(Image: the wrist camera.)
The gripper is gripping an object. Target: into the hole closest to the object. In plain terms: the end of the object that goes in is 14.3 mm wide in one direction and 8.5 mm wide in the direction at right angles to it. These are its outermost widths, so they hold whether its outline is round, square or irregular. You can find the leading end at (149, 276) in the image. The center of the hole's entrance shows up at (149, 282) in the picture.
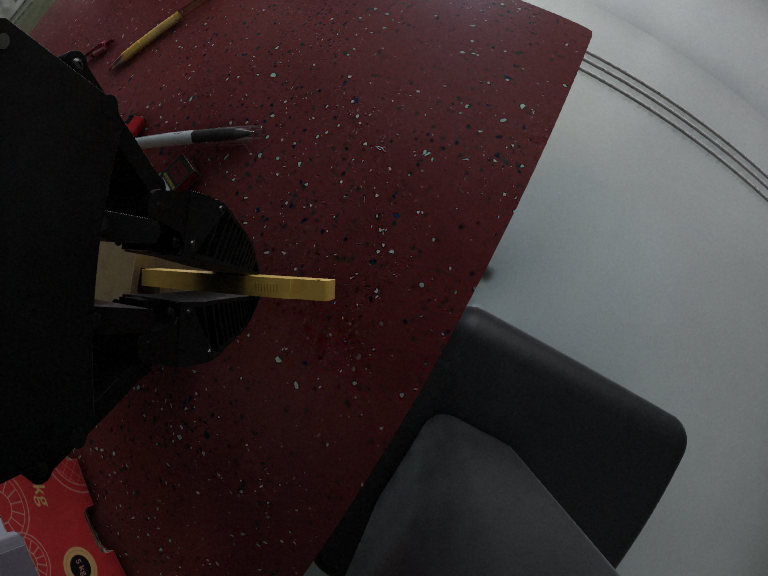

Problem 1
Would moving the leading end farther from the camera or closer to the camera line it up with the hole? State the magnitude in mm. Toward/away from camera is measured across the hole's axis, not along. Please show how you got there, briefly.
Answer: Leading end at (149, 276), hole at (149, 282)
Gap along the axis ≈ 2.8 mm
Pushed straight in, it lands at (146, 276)
Its miss has a component of 4.2 px closer to the camera
Scale that way ≈ 1.18 px/mm
Offset = 4.2 / 1.18 = 3.6 mm
=> Farther, 3.6 mm

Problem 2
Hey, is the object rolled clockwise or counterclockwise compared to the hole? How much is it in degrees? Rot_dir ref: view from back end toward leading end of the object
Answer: Counterclockwise, 14°

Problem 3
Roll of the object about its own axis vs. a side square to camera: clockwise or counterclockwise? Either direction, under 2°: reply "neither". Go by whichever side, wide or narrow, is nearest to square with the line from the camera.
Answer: Counterclockwise

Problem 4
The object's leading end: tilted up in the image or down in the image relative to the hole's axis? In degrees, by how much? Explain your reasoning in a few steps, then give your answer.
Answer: Leading end at (149, 276)
50 mm back along its center line: (225, 282)
If it were straight, that would be at (228, 280)
The difference has a component of 1.8 px down in the image
At about 2.14 px/mm, that's 1.8 / 2.14 = 0.8 mm
Its back end leans asin(0.8 / 50) = 1° that way, so its leading end points up in the image
=> Up, 1°

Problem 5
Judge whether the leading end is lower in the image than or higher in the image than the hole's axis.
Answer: Higher

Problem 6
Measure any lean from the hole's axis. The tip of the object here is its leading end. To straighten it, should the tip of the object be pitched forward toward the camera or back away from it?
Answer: The tip should be pitched forward toward the camera.

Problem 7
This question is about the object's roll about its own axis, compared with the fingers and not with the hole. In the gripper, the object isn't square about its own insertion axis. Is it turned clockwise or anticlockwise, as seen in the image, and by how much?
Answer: anticlockwise, 6°

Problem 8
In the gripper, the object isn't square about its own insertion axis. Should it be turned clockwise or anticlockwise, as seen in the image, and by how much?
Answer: clockwise, 6°
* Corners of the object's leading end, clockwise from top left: (140, 269), (158, 268), (158, 283), (140, 285)
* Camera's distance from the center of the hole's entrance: 22.6 cm
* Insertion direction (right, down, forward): [-0.99, -0.05, 0.13]
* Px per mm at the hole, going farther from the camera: 1.2
